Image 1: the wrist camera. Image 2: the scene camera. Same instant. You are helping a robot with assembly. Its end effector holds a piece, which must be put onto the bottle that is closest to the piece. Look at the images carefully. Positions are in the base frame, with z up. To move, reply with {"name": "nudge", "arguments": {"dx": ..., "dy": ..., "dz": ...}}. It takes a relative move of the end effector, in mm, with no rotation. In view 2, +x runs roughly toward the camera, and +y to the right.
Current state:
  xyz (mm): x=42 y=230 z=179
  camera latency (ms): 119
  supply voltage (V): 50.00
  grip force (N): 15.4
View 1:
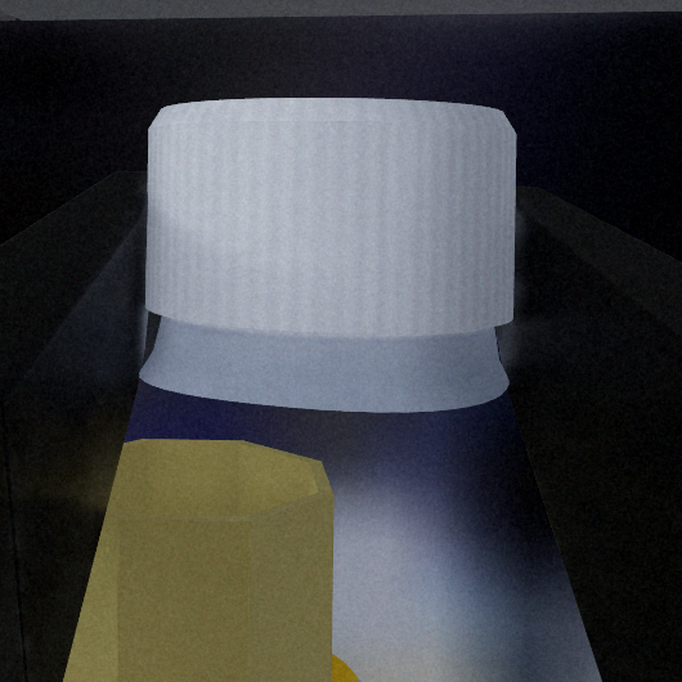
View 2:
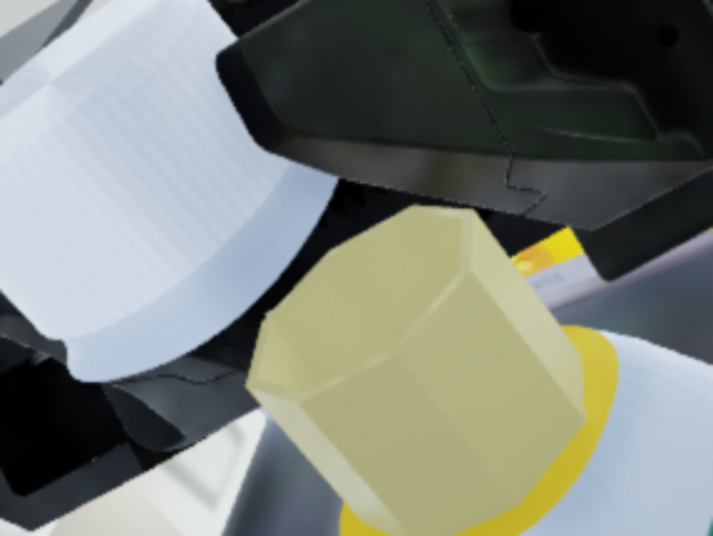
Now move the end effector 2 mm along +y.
{"name": "nudge", "arguments": {"dx": 0, "dy": 2, "dz": 0}}
